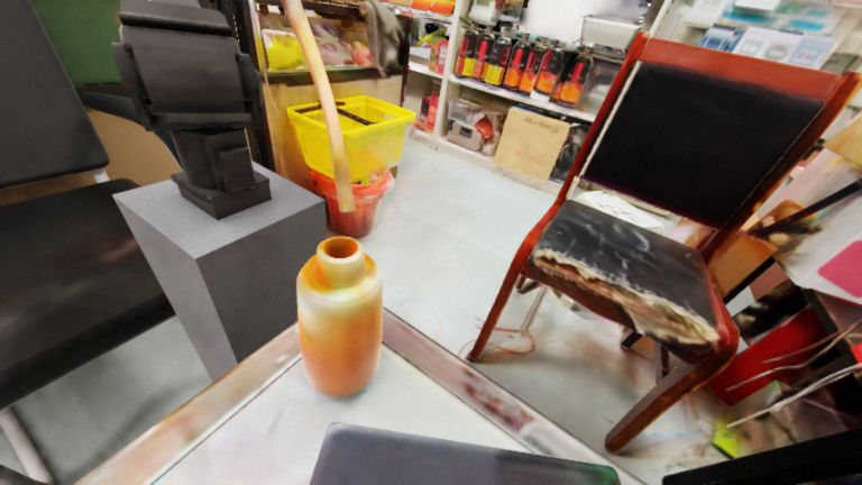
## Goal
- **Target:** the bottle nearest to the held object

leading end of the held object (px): (348, 212)
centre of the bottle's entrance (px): (340, 248)
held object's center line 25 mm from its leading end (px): (332, 154)
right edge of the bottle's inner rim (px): (357, 248)
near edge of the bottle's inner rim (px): (340, 258)
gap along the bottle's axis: 17.5 mm
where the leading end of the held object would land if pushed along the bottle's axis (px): (348, 242)
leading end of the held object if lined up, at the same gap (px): (340, 217)
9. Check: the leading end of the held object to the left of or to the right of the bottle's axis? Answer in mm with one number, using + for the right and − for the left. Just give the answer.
3.5
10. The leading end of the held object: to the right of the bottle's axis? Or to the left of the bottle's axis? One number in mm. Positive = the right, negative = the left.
3.5
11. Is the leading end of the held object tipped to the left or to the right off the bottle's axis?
right
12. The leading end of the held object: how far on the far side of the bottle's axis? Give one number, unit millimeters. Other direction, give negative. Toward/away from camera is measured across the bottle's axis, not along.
3.9
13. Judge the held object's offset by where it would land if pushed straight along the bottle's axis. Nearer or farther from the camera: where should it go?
nearer
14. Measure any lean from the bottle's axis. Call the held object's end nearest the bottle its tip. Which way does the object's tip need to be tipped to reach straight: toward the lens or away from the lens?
Away from the lens, by 22°.
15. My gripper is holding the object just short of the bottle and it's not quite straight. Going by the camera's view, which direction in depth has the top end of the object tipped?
Away from the camera
